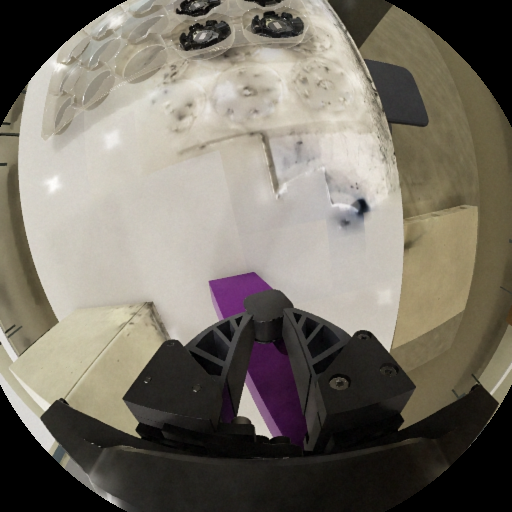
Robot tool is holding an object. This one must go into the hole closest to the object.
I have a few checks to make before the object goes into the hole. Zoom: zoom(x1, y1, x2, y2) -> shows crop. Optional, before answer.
zoom(180, 290, 340, 450)
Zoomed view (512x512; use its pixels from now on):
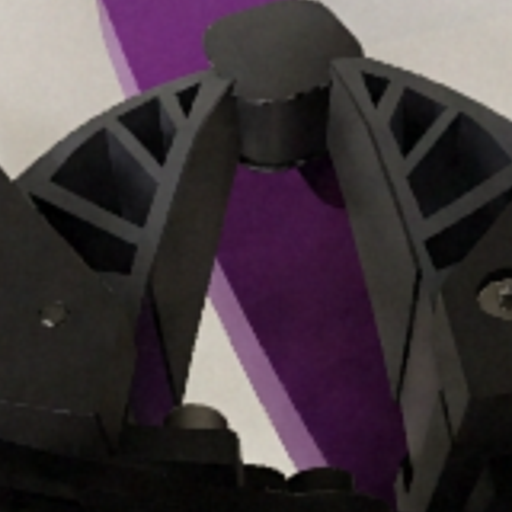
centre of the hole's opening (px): [356, 164]
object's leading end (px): [284, 120]
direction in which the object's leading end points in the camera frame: [0.07, 0.90, 0.44]
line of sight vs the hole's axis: 48 degrees
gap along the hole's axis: 26.5 mm
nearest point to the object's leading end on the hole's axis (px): [358, 77]
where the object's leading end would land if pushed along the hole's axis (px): [288, 207]
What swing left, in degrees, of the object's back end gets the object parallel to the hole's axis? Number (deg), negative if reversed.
1
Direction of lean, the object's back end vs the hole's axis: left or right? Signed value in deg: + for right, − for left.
1
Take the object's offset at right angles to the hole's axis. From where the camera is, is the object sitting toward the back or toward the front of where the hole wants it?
front
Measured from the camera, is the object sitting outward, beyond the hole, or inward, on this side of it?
Inward
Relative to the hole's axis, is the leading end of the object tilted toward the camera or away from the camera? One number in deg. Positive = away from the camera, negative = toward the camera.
9
